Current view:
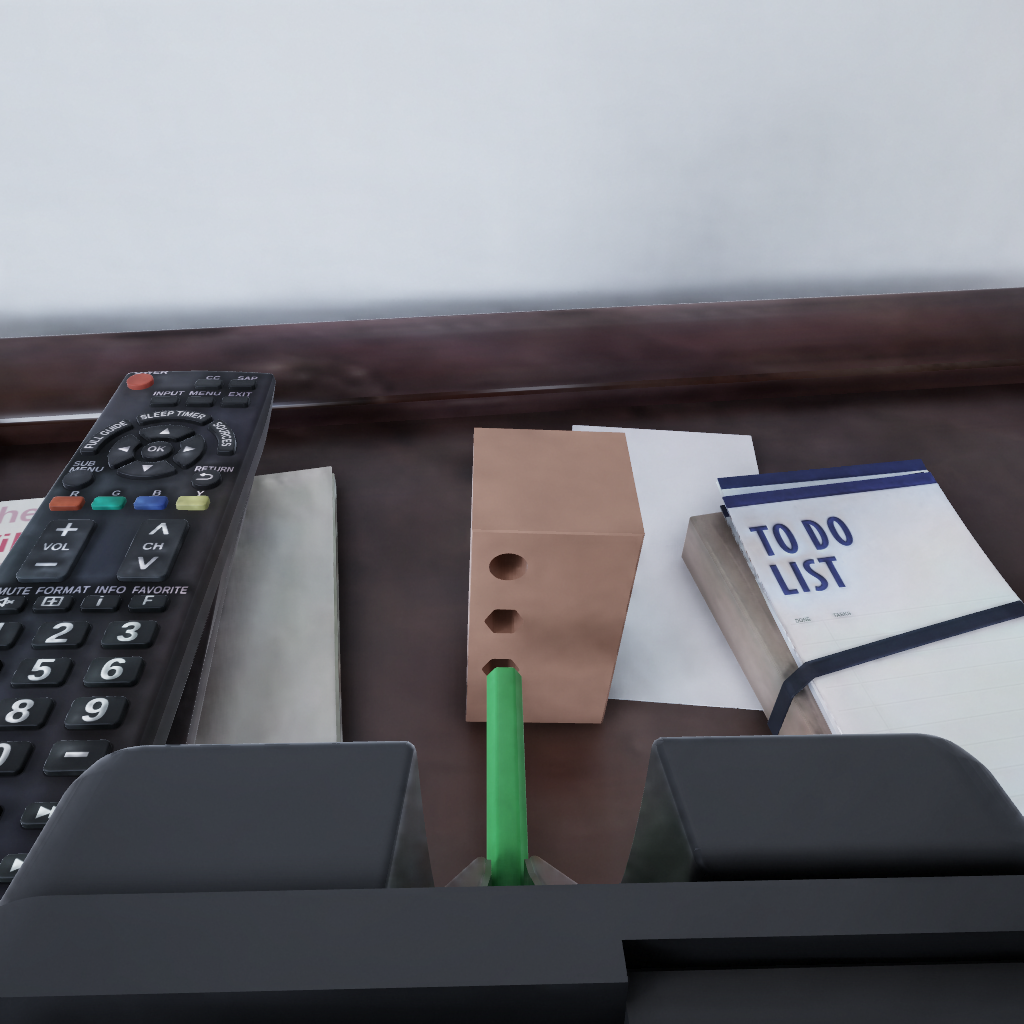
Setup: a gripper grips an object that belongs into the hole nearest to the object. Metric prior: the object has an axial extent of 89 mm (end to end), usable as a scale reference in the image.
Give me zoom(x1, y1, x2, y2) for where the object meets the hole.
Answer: zoom(400, 510, 650, 760)
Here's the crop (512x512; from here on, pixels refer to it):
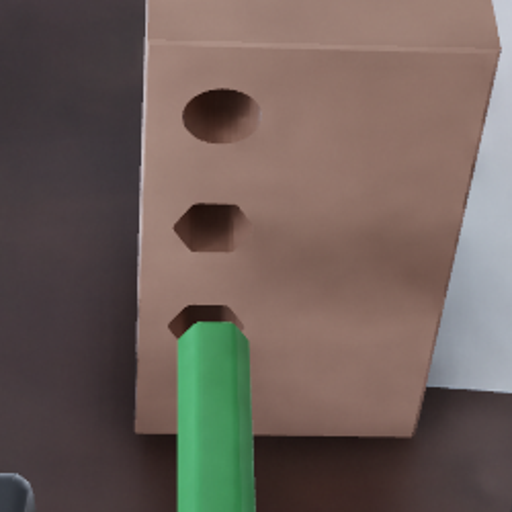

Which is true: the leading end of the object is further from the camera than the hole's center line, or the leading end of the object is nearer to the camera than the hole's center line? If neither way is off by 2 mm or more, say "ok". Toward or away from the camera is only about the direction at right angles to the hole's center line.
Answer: Nearer
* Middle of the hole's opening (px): (213, 228)
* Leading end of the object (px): (213, 338)
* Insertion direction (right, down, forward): [-0.02, -0.67, 0.74]
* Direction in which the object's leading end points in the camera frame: [-0.02, -0.69, 0.72]
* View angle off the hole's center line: 50°

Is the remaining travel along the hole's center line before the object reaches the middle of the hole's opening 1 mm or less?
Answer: No
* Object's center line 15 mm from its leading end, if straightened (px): (215, 458)
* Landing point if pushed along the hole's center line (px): (211, 208)
